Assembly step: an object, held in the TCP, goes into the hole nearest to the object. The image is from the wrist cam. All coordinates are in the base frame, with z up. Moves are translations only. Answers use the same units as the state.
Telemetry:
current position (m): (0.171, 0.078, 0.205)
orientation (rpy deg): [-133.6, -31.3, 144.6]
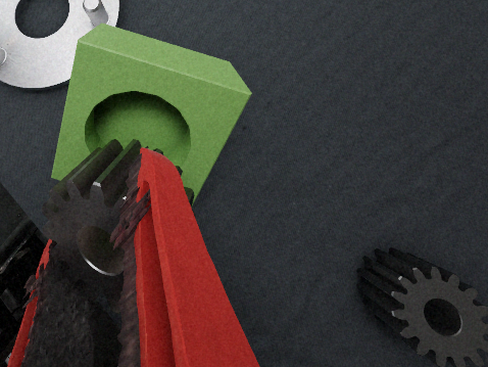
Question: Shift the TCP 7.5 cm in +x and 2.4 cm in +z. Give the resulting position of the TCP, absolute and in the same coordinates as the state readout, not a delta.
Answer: (0.246, 0.078, 0.229)
